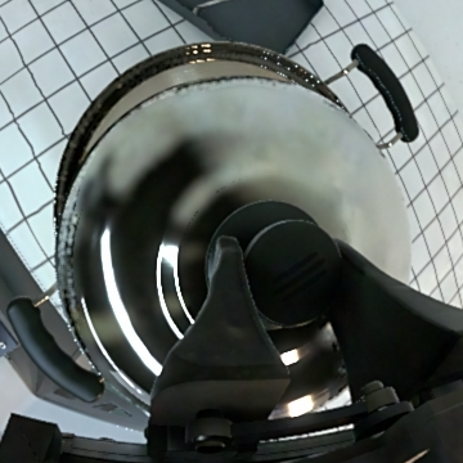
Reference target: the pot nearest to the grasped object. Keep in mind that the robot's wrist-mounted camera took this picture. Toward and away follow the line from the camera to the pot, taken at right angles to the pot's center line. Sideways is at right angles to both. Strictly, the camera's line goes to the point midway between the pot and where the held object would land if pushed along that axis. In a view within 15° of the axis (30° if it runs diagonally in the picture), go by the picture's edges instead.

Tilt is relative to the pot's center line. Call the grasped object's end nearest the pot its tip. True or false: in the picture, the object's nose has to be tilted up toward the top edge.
True

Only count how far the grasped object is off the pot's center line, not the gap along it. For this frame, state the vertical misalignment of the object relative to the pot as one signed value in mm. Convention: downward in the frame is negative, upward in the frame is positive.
-23 mm

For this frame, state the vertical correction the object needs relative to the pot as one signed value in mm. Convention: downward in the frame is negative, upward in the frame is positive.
+23 mm

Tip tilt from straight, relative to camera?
7° away from the camera.
